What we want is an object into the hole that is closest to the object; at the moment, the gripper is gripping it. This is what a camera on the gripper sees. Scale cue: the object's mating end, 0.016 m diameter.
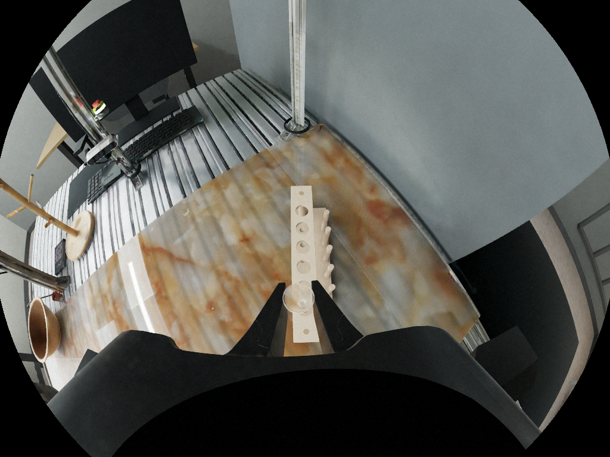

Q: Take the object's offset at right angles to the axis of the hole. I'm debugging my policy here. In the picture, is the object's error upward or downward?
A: Upward
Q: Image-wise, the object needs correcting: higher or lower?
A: Lower
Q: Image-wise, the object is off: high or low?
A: High
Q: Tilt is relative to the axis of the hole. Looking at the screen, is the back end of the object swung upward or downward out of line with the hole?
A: downward
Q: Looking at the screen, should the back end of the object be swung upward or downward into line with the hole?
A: upward
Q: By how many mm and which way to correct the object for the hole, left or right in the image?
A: 3.2 mm right
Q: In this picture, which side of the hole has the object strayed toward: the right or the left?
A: It has strayed toward the left.
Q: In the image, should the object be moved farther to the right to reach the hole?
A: Yes
